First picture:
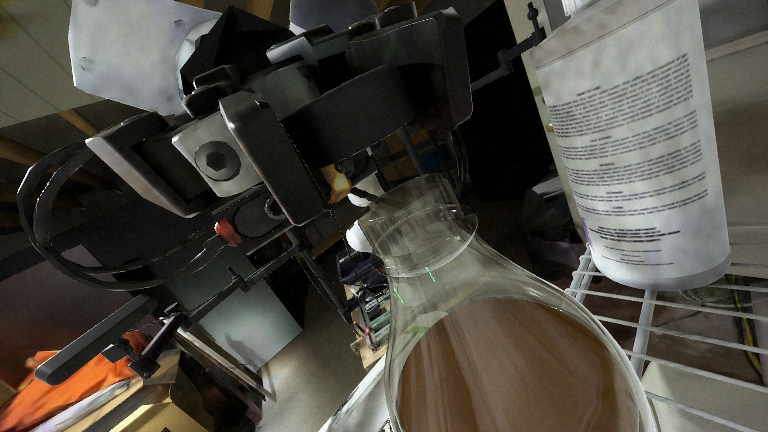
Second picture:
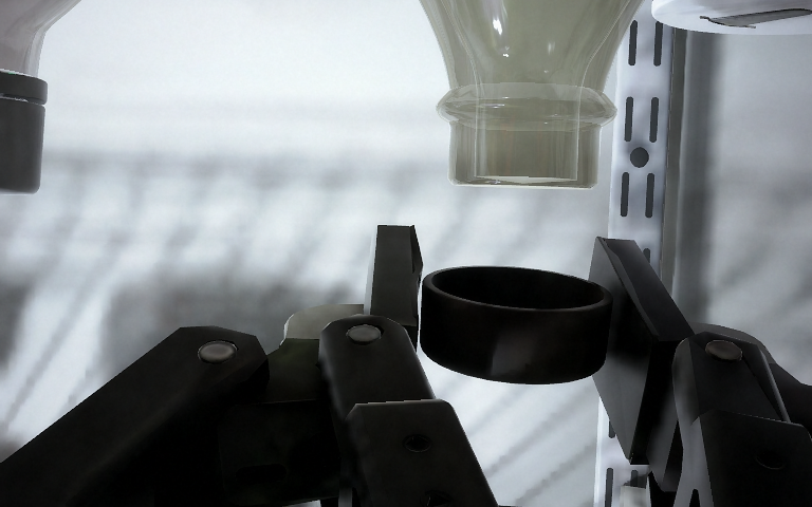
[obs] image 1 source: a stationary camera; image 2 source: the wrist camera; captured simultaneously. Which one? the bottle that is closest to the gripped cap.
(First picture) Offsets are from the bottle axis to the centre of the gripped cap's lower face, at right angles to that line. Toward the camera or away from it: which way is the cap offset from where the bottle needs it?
Away

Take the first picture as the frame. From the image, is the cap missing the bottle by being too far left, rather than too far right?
Yes

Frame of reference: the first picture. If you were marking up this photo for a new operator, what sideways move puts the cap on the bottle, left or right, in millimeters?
Right, 2.6 mm

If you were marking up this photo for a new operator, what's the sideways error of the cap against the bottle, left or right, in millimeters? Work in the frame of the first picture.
Left, 2.6 mm

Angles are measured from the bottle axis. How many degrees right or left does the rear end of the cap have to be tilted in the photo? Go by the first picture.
2° left.

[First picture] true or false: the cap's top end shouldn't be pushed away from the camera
false

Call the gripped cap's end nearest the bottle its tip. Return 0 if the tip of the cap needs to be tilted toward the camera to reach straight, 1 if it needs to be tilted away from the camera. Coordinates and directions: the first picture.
0
